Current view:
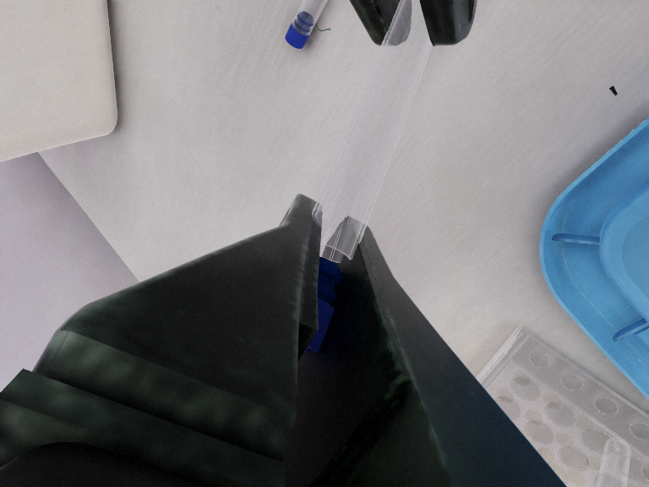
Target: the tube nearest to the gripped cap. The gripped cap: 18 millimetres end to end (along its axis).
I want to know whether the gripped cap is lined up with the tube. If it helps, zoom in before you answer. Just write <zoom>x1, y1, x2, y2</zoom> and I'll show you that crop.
<zoom>280, 200, 380, 300</zoom>
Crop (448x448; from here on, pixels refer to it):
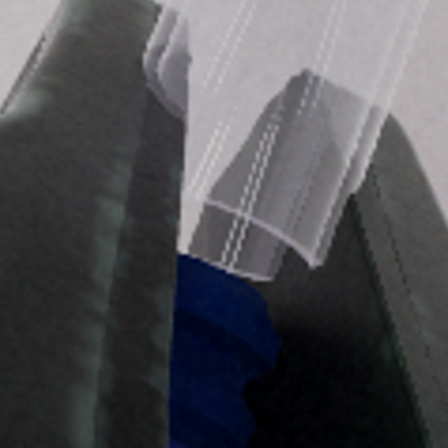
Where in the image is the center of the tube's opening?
[207, 232]
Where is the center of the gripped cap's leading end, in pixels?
[193, 284]
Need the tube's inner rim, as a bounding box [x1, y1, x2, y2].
[106, 184, 311, 278]
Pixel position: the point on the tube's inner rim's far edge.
[198, 256]
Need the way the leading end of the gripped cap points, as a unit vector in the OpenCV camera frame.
[0.34, -0.87, 0.35]
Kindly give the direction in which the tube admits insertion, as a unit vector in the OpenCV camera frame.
[0.35, -0.90, 0.26]
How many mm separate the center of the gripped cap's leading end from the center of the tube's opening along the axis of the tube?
2.2 mm
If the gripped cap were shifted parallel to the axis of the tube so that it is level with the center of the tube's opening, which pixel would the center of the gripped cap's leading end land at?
[209, 242]
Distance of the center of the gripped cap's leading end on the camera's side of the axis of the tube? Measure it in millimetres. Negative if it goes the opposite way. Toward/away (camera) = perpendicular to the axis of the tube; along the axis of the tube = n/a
-1.7
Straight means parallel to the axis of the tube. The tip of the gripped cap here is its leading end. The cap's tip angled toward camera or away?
away
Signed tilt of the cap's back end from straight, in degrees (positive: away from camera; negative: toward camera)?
-6°
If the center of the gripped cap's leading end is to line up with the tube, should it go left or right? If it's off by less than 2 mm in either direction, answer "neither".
neither
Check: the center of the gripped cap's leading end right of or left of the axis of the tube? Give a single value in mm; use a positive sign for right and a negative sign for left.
0.3
